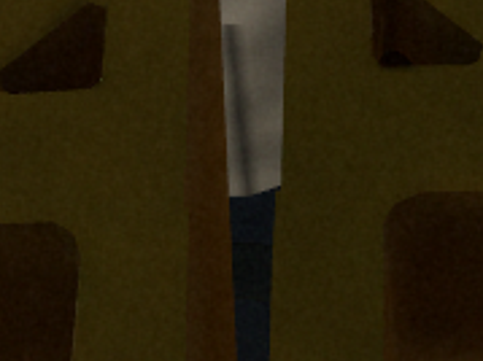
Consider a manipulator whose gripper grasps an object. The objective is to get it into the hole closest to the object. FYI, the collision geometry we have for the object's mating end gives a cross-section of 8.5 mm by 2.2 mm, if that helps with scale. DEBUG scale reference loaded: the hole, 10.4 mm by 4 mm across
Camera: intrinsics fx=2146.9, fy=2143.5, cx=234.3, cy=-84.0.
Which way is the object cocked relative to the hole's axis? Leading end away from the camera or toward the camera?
Away
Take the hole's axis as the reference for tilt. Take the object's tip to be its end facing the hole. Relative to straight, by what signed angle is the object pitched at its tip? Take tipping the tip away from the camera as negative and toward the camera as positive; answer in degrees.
-3°
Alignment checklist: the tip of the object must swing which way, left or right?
left
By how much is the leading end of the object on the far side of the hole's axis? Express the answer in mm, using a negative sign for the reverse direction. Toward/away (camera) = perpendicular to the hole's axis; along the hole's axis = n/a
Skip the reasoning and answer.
0.6
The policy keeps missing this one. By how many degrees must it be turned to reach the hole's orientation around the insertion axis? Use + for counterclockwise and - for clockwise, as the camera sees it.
-3°
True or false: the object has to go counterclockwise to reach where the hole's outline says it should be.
False.
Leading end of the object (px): (240, 180)
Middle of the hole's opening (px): (232, 270)
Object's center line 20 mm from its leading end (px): (225, 77)
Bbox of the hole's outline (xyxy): [163, 240, 301, 299]
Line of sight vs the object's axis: 18°
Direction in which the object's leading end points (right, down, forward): [0.05, 0.43, 0.90]
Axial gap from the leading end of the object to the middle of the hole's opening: 18.3 mm
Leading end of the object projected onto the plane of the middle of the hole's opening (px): (224, 260)
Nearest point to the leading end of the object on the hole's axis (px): (250, 190)
